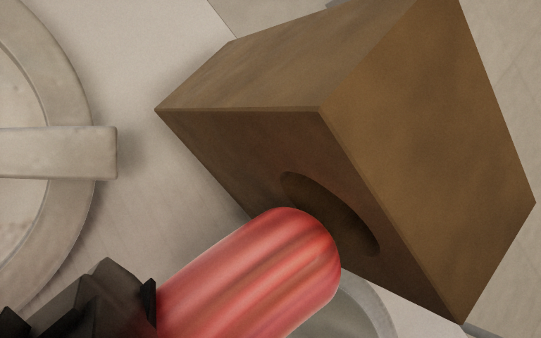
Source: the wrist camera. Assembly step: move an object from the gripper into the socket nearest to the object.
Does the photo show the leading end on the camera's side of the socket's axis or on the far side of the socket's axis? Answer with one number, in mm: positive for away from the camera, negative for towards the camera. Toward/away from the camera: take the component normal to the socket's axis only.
1.6
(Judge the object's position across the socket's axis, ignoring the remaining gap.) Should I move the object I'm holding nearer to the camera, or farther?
I should move it nearer.
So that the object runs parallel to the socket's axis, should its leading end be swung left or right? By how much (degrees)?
Left, 4°
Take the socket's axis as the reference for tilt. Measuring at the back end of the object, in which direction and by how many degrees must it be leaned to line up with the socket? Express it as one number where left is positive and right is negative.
-4°
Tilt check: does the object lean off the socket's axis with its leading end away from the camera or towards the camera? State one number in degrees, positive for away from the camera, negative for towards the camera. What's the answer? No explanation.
3
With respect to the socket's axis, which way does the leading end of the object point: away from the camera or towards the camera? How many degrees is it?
Away, 3°
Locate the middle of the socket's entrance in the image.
[327, 215]
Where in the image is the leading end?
[318, 225]
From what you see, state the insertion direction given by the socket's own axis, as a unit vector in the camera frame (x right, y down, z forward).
[0.64, -0.71, 0.30]
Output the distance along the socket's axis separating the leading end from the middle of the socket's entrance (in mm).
3.0 mm
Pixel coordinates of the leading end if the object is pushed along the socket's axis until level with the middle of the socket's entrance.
[325, 216]
